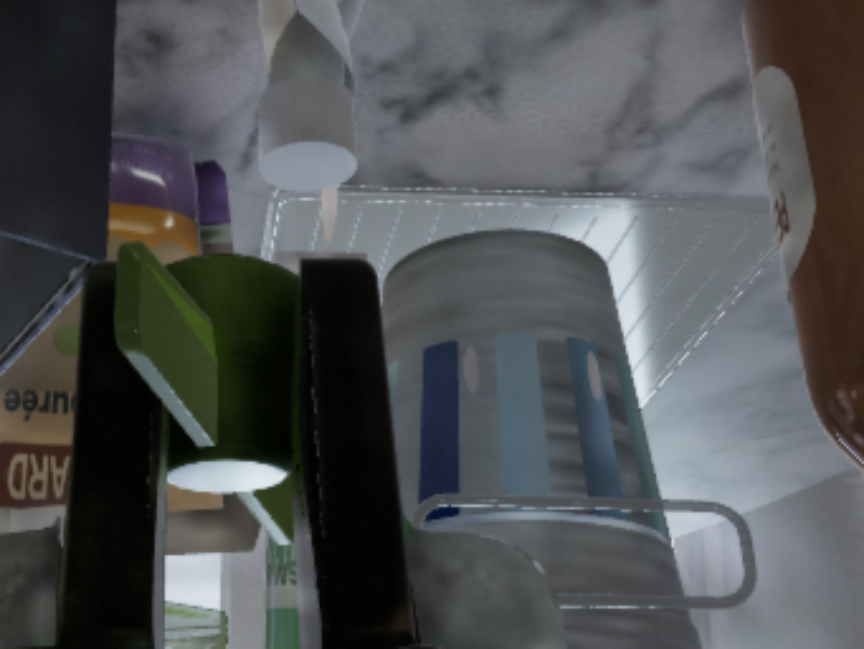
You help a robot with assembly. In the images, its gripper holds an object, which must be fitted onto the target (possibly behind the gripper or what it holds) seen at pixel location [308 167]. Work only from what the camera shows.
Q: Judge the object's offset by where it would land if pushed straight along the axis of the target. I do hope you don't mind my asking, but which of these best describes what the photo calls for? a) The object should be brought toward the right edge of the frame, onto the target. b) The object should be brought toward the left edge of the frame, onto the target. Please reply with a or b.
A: a
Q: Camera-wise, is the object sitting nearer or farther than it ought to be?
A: farther
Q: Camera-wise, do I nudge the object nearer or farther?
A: nearer
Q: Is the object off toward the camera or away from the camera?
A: away from the camera
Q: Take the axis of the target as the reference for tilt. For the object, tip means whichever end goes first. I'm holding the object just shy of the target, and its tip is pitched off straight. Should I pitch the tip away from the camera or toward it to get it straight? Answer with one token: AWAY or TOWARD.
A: AWAY
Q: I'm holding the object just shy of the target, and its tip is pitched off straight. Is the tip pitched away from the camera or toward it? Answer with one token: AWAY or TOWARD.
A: TOWARD
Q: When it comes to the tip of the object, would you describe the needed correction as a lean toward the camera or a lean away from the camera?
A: Away
